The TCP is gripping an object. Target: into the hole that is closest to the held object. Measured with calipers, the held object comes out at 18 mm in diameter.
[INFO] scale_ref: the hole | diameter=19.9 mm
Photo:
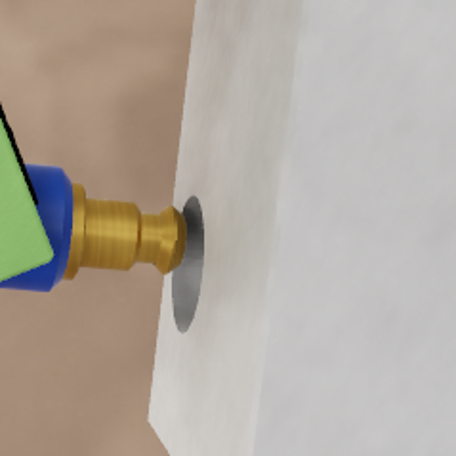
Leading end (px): (180, 241)
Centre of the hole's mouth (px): (187, 264)
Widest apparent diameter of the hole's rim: 138 px
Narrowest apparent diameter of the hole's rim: 30 px
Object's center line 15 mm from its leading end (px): (77, 231)
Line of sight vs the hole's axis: 77°
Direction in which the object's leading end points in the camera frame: [0.99, 0.09, 0.08]
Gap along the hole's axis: 1.5 mm
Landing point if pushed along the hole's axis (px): (190, 242)
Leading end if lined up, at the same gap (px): (177, 263)
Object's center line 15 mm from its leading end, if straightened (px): (76, 233)
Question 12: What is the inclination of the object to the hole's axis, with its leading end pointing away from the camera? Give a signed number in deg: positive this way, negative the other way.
1
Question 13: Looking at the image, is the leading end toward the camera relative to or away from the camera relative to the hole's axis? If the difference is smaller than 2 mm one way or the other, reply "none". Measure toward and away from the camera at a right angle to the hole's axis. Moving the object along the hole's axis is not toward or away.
none
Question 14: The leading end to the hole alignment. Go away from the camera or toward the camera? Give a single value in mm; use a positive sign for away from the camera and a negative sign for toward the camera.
1.1
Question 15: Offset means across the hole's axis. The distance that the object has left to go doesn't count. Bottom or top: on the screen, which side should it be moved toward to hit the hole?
bottom
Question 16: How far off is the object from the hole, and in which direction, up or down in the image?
3.2 mm up
